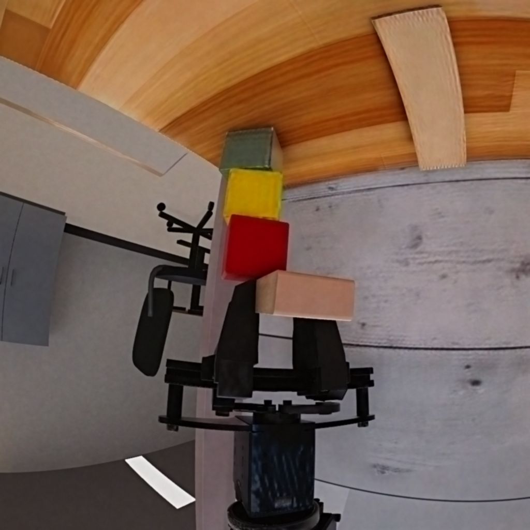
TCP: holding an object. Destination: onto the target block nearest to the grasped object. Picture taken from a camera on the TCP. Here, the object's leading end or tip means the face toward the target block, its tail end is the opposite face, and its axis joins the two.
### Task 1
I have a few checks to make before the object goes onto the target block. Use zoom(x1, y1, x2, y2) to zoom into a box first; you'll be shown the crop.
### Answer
zoom(180, 180, 420, 420)
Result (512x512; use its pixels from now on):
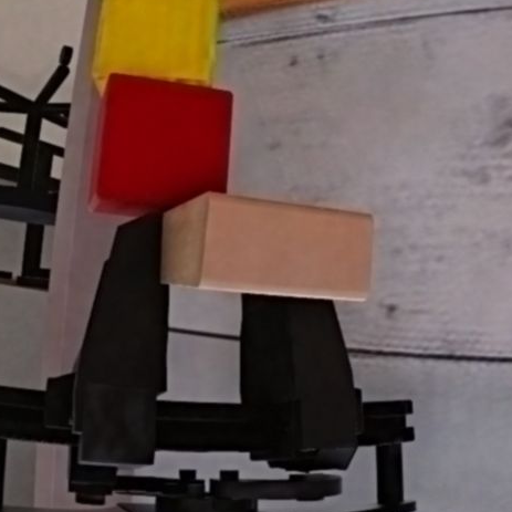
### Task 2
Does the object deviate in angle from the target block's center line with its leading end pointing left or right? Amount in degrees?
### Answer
Right, 1°
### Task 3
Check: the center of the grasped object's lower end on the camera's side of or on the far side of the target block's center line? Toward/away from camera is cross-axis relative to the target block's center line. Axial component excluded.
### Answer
Camera's side
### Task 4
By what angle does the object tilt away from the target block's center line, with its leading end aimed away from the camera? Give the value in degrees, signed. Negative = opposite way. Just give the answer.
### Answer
0
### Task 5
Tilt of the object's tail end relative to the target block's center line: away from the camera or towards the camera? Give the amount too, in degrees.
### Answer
0°
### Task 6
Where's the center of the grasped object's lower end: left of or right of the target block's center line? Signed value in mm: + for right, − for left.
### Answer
15.3
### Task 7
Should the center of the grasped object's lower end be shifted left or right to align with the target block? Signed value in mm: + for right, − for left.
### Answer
-15.3
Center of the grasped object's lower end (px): (214, 224)
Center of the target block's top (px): (150, 212)
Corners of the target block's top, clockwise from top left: (93, 197), (226, 213), (195, 224), (86, 211)
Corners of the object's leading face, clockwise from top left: (127, 229), (209, 189), (374, 212), (217, 240)
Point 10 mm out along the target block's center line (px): (146, 253)
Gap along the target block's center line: 2.1 mm
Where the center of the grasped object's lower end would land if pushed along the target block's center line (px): (215, 215)
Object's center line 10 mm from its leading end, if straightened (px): (211, 267)
